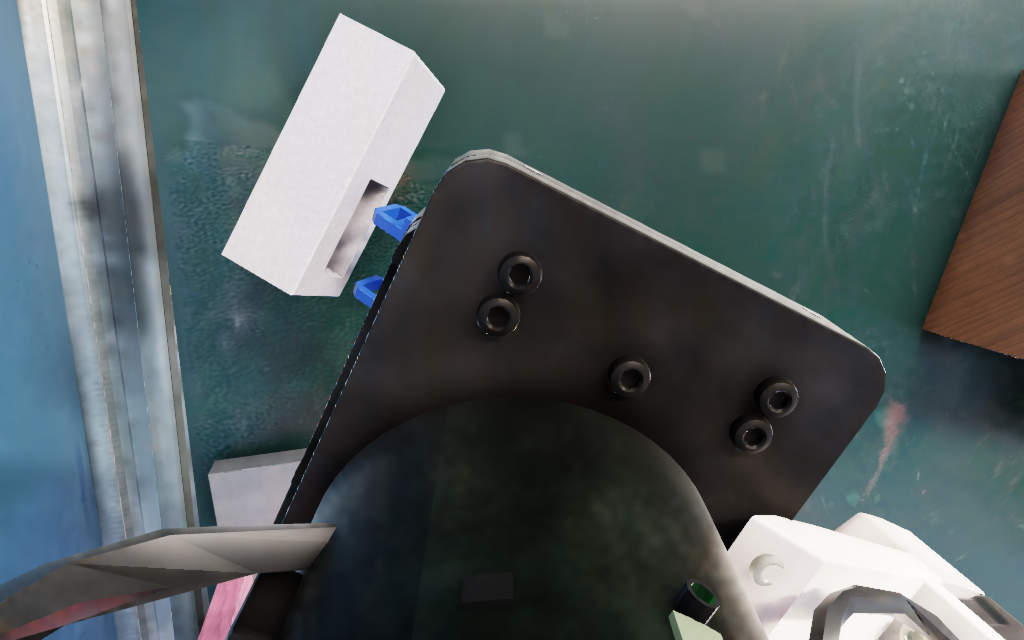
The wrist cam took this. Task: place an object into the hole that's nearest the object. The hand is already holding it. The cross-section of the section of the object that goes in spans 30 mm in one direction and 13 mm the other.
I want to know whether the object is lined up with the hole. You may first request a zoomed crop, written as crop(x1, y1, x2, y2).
crop(250, 110, 460, 320)
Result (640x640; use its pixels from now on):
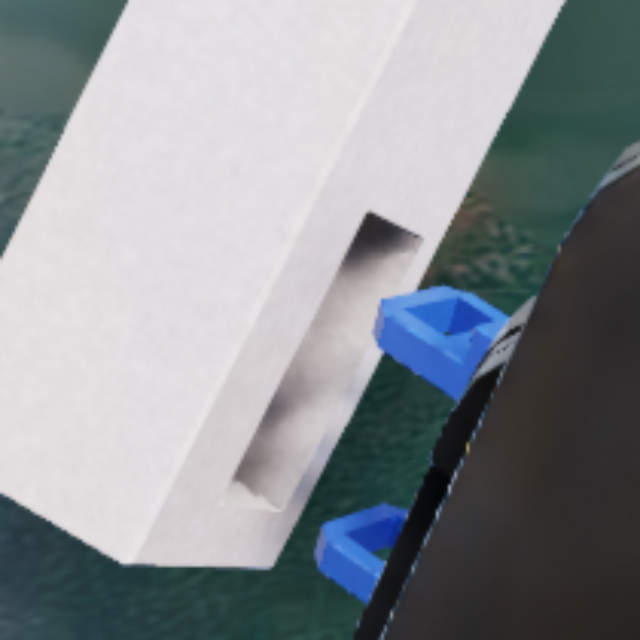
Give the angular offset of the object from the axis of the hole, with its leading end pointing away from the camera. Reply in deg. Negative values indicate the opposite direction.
11
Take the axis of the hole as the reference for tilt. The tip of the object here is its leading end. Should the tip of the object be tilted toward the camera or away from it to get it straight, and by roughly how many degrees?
Toward the camera, 11°
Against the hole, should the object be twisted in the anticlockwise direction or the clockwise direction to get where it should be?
clockwise
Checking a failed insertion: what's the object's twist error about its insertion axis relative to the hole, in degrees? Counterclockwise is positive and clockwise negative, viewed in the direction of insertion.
24°
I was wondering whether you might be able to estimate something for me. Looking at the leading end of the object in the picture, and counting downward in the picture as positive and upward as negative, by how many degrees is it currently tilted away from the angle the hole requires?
-4°
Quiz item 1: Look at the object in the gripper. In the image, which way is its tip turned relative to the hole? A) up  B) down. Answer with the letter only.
A
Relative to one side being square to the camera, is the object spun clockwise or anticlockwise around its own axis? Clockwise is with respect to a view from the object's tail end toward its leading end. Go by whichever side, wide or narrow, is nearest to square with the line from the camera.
Anticlockwise
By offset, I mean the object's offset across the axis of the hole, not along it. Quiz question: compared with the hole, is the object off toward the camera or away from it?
Away from it
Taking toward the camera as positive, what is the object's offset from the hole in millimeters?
-1.4 mm
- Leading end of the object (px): (377, 421)
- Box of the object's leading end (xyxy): [305, 282, 450, 557]
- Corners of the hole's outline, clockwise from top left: (368, 209), (424, 238), (283, 511), (217, 505)
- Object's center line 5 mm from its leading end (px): (412, 445)
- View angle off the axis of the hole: 67°
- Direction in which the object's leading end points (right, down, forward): [-0.79, -0.52, 0.32]
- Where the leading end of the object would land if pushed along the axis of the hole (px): (318, 388)
